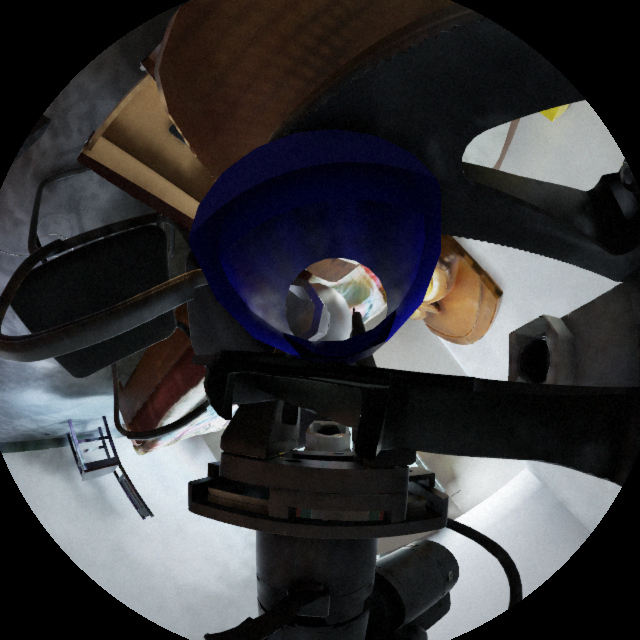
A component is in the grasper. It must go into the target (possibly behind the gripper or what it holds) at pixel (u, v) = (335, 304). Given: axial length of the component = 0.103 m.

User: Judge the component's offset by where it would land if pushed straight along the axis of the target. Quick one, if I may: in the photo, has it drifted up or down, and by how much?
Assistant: Up, 1.1 mm
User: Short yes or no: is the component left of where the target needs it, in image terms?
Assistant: Yes
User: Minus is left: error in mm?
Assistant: -9.4 mm
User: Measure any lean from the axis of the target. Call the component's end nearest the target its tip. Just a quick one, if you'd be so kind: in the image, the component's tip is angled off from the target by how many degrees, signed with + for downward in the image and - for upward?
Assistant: +9°
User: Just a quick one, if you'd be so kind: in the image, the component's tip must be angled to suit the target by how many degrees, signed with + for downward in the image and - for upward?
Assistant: -9°
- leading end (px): (286, 311)
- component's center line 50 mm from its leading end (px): (319, 324)
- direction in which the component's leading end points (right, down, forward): [-0.12, -0.07, -0.99]
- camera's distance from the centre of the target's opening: 3.5 cm
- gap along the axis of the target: 7.2 mm
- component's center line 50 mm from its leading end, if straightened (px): (319, 344)
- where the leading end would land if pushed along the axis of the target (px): (274, 300)
